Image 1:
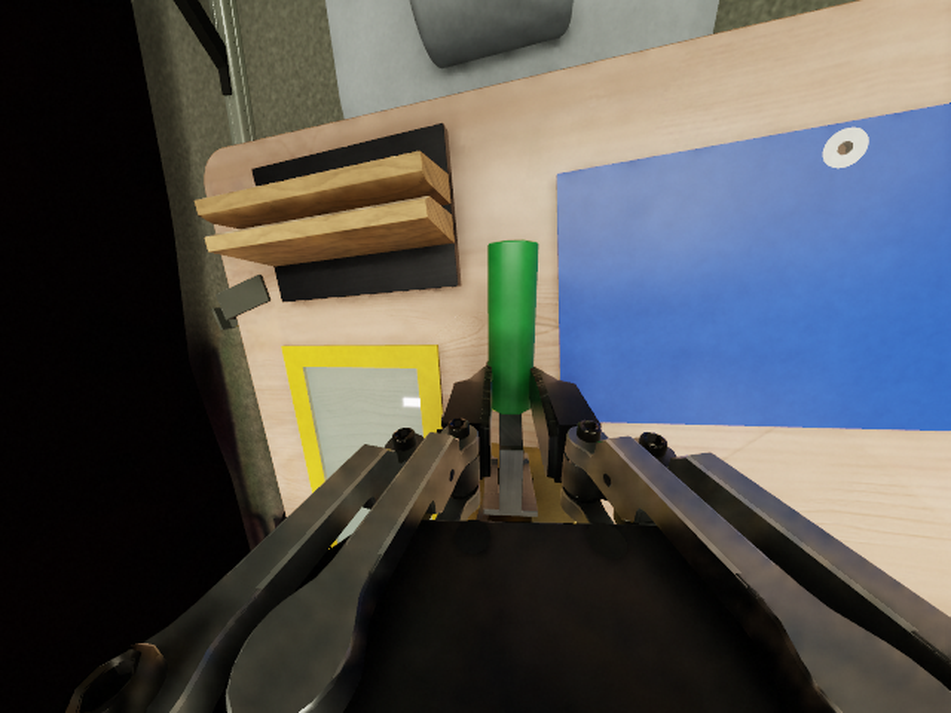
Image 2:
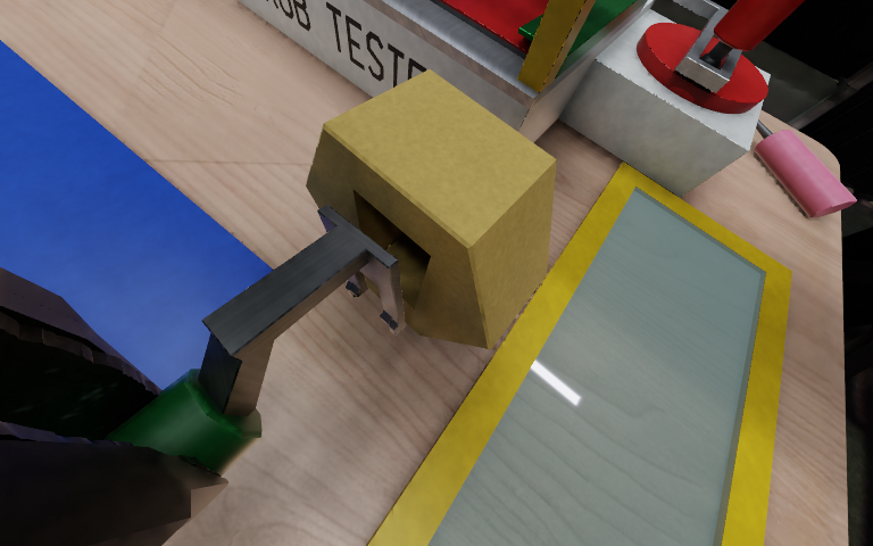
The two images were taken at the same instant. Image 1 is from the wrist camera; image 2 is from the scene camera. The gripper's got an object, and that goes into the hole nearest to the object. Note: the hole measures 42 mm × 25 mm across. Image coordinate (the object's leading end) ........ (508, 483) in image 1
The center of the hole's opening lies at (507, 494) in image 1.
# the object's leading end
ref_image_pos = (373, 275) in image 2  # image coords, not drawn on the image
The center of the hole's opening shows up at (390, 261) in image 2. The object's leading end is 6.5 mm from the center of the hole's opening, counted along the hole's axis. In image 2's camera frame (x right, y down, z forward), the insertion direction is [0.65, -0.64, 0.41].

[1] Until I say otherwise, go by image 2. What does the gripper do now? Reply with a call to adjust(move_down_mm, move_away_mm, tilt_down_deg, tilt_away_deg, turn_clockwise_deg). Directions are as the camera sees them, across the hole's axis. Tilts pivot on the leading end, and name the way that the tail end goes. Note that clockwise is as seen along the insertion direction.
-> adjust(0.0, -0.2, 1, 1, 9)

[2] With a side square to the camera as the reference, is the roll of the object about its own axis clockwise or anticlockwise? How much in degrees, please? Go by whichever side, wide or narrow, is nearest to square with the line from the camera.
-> Anticlockwise, 28.1 degrees
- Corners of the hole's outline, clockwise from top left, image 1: (490, 466), (533, 472), (531, 533), (475, 523)
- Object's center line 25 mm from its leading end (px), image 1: (509, 440)
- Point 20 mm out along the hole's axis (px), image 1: (508, 460)
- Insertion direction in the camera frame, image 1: [0.01, 0.97, 0.23]
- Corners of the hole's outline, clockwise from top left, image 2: (352, 188), (430, 256), (414, 309), (366, 265)
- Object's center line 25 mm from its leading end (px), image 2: (299, 339)
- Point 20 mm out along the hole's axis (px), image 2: (336, 308)
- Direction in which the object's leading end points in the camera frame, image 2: [0.64, -0.63, 0.43]
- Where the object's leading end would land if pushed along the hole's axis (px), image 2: (389, 261)
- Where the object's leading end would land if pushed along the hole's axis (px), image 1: (508, 494)
